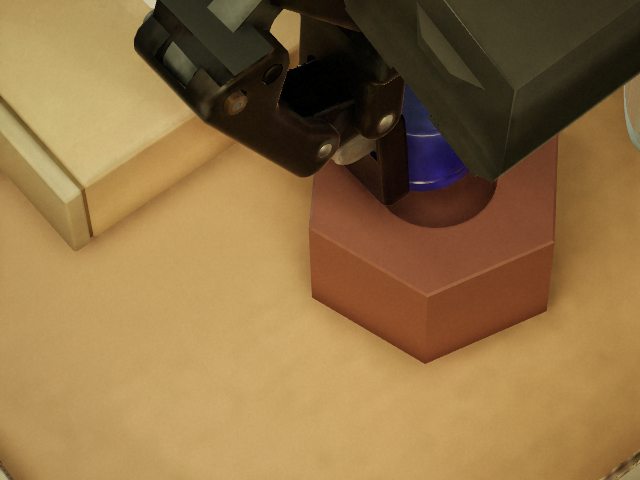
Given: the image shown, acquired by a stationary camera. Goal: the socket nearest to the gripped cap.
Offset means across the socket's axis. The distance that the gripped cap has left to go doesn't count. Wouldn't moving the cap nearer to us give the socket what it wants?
Yes

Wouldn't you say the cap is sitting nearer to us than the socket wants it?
No

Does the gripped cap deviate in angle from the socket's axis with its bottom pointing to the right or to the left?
right

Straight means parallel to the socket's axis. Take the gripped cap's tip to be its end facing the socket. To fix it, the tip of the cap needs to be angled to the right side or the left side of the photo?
It needs to be angled to the left side.

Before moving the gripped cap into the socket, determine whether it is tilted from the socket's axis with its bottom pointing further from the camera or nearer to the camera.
nearer

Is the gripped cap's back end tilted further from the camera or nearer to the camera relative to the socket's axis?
further
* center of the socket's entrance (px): (435, 174)
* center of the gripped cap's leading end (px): (423, 147)
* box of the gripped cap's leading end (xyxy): [366, 101, 481, 193]
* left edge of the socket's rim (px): (372, 172)
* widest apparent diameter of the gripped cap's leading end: 116 px
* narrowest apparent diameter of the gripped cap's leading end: 91 px
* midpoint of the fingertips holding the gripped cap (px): (427, 141)
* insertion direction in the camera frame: [0.02, 0.51, 0.86]
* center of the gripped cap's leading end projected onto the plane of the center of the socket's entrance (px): (423, 157)
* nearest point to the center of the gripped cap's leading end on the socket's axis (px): (435, 163)
